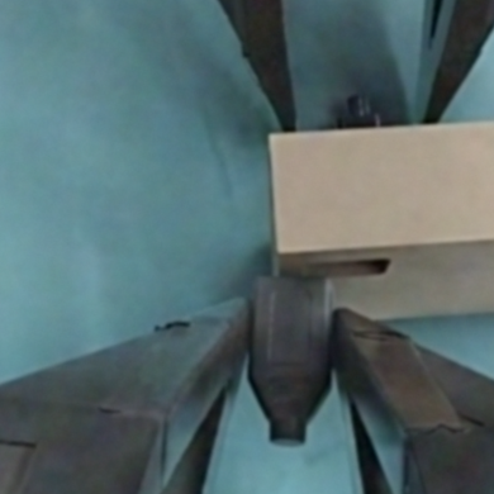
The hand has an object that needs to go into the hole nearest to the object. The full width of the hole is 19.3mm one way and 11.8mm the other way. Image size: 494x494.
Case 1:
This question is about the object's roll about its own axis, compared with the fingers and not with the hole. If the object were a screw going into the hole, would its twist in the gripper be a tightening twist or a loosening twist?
It would be a loosening twist of 6 degrees.
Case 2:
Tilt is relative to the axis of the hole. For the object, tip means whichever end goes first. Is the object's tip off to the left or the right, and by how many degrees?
The right, 6°
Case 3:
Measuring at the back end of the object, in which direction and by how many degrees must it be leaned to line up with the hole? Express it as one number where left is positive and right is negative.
-6°
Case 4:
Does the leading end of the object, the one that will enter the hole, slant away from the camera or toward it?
away
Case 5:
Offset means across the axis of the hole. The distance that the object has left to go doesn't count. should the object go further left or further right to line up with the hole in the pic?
further right
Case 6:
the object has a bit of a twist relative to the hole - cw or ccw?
ccw
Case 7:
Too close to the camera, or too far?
Too far.
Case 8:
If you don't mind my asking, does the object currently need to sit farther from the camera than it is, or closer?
closer
